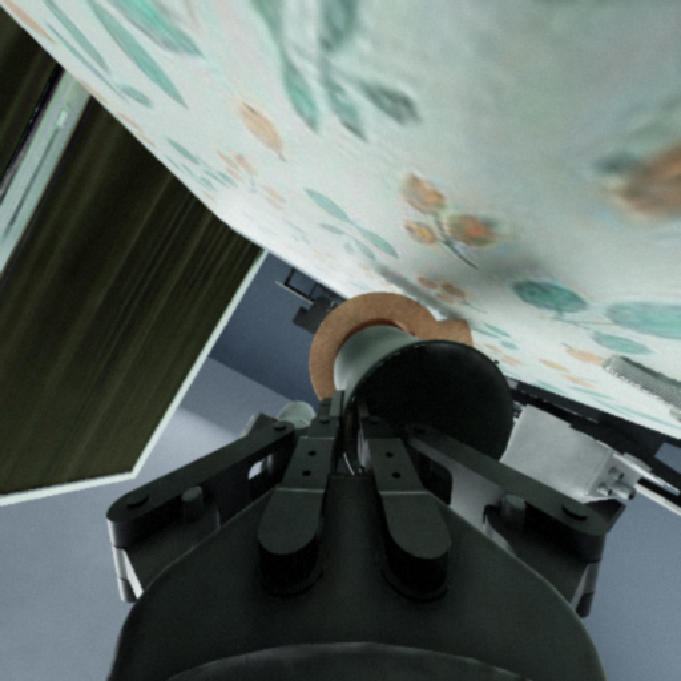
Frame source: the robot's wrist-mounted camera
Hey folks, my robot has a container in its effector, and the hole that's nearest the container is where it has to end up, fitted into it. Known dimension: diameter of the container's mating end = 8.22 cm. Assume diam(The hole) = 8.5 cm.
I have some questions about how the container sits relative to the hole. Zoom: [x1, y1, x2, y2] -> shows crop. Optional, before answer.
[290, 320, 470, 500]
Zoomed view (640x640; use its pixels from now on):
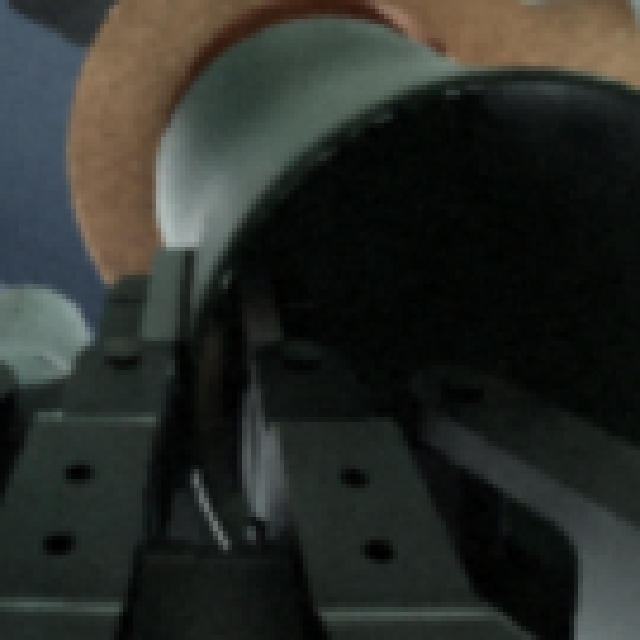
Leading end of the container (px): (319, 180)
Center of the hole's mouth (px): (322, 153)
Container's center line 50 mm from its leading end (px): (389, 258)
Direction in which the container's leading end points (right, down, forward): [-0.11, -0.18, 0.98]
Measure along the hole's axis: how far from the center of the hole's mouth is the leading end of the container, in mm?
Can't tell exactly from this far: about 0 to 24 mm. A closer look would help.
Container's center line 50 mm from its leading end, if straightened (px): (377, 240)
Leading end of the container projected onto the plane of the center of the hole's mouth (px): (307, 167)
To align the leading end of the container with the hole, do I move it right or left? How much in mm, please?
Right, 3.8 mm
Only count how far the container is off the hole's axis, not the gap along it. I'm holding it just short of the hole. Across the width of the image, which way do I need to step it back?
To the right.
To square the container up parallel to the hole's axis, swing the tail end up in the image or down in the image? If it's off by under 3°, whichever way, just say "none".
Up
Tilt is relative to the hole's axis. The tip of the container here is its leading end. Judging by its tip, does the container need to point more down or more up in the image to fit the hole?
down
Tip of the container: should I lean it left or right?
Right.
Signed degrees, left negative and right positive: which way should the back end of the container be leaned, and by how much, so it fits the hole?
-2.8°
